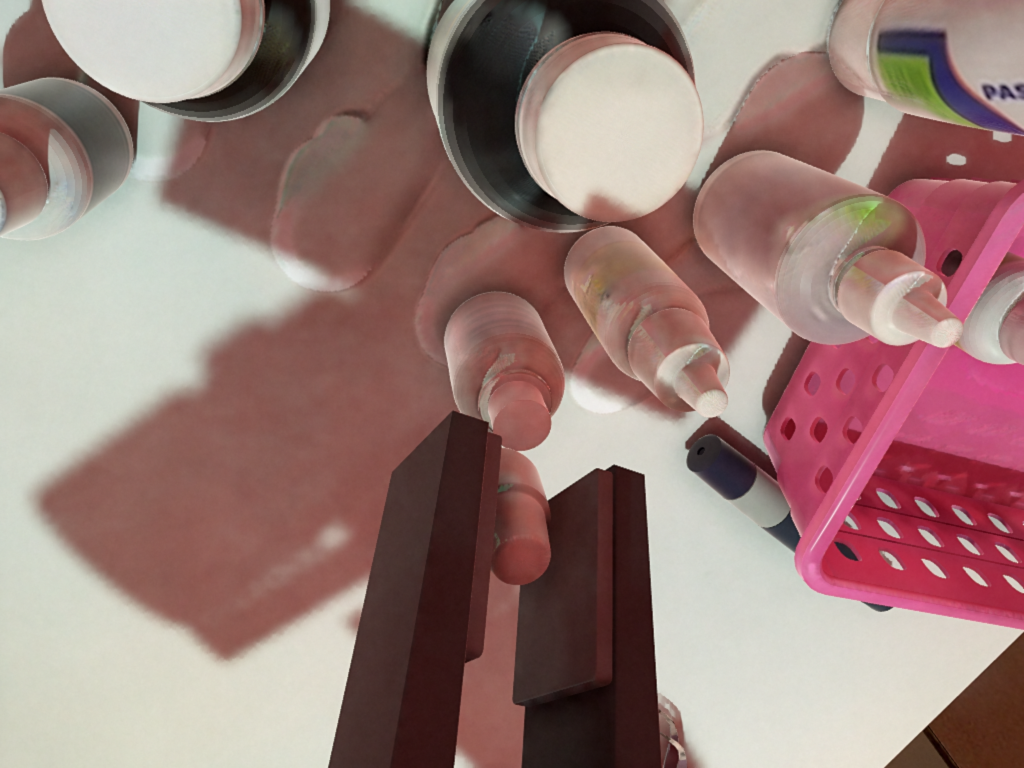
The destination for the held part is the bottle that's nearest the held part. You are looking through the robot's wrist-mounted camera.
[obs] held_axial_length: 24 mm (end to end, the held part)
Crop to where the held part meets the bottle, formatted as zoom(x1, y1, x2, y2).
zoom(310, 280, 640, 610)
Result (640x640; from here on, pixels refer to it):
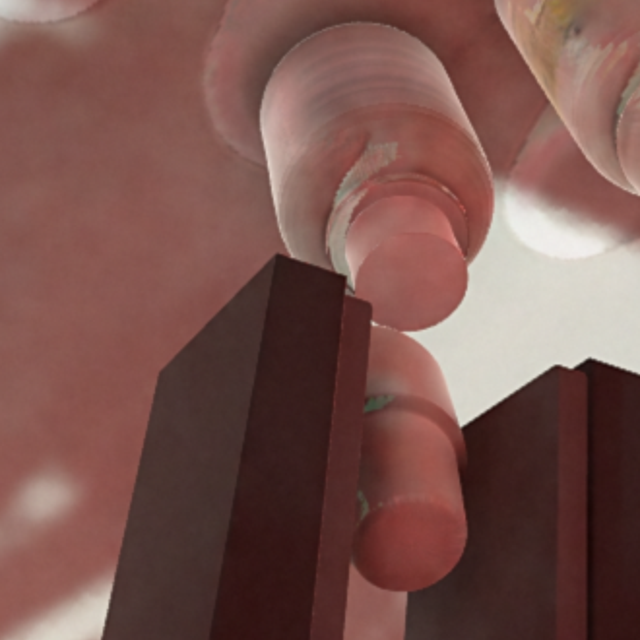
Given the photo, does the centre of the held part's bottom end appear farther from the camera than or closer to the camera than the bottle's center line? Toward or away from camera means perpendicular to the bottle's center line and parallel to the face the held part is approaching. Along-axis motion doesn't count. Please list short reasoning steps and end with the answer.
Leading end at (351,409), bottle at (411,283)
Gap along the axis ≈ 35.5 mm
Pushed straight on, it lands at (315,241)
Its miss has a component of 65.1 px closer to the camera
Scale that way ≈ 7.03 px/mm
Offset = 65.1 / 7.03 = 9.3 mm
Answer: closer
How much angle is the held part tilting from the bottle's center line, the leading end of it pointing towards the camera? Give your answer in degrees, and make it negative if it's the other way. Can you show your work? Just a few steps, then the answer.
Leading end at (351,409)
20 mm back along its center line: (399,520)
If it were straight, that would be at (378,539)
The difference has a component of 10.8 px closer to the camera
At about 8.78 px/mm, that's 10.8 / 8.78 = 1.2 mm
Its back end leans asin(1.2 / 20) = 3° that way, so its leading end points farther from the camera
Answer: -3
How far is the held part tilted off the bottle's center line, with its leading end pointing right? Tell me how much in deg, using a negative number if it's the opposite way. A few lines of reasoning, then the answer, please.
Leading end at (351,409)
20 mm back along its center line: (399,520)
If it were straight, that would be at (378,539)
The difference has a component of 25.5 px right
At about 11.27 px/mm, that's 25.5 / 11.27 = 2.3 mm
Its back end leans asin(2.3 / 20) = 7° that way, so its leading end points left
Answer: -7
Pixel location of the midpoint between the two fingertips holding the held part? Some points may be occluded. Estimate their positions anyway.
(397,382)
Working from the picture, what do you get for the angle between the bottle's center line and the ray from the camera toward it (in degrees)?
32°
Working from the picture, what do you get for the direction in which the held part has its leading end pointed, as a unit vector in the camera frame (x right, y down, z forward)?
[-0.24, -0.37, 0.90]
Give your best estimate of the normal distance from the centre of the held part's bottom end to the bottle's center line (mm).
13.7 mm
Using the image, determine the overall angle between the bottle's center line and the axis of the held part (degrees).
7°
